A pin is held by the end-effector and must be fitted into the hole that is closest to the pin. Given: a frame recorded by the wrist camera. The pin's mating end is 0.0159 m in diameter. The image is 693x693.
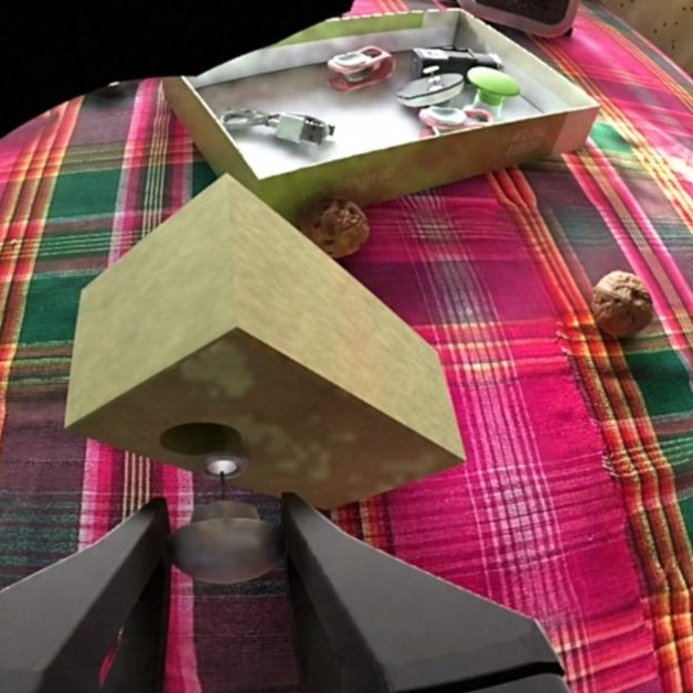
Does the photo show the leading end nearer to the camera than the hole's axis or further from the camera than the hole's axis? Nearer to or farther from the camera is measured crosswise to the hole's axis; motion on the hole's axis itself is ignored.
Further
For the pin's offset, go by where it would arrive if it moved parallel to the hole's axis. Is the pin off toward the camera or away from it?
away
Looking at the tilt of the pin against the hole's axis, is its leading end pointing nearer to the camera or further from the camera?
Further
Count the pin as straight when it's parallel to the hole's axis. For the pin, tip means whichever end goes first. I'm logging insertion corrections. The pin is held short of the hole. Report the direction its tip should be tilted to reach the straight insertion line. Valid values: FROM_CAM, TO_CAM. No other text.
TO_CAM
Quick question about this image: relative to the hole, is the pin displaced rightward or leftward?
It's displaced rightward.
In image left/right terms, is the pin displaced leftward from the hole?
No
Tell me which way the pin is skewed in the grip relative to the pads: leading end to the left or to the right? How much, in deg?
Left, 1 degree
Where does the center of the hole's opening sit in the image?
[200, 440]
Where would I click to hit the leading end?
[221, 459]
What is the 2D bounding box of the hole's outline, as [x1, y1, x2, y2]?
[159, 422, 241, 455]
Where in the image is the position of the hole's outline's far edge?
[201, 455]
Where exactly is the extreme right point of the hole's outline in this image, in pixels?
[241, 438]
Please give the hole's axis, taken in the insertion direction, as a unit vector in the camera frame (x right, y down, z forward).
[-0.06, -0.82, 0.56]
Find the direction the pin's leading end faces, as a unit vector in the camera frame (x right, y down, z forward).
[-0.06, -0.78, 0.63]
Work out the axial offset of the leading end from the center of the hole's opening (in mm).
2.6 mm
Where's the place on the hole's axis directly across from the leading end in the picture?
[200, 450]
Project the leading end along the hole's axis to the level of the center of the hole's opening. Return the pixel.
[221, 449]
